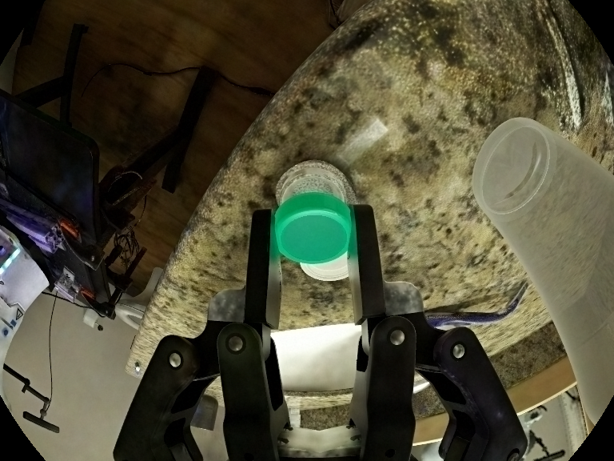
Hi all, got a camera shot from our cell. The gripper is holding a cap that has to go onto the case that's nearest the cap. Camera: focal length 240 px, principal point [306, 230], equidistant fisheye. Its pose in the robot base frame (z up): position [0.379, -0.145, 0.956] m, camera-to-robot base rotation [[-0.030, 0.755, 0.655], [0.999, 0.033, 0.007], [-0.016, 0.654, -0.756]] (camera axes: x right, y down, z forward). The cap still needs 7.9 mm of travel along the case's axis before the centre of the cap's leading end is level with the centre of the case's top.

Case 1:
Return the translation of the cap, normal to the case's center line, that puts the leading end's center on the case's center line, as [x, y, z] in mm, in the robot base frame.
[-4.1, -0.2, 0.0]

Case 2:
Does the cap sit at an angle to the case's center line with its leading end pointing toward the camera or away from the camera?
toward

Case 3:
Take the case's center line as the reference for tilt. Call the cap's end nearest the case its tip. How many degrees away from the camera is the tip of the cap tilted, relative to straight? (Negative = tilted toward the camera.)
-4°

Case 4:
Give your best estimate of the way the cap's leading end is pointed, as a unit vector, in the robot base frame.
[-0.06, -0.02, -1.00]

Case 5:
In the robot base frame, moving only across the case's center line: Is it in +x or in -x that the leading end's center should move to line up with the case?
-x

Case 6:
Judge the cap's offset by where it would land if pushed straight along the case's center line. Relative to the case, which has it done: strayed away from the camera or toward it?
away

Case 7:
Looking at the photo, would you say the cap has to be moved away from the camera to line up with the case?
No
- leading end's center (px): [313, 224]
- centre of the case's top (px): [313, 204]
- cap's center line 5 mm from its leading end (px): [313, 233]
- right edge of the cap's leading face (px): [352, 223]
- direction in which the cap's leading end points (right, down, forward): [0.00, -0.70, 0.71]
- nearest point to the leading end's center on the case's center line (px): [313, 215]
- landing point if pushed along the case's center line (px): [313, 212]
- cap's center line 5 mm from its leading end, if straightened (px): [313, 232]
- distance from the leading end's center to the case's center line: 4.1 mm
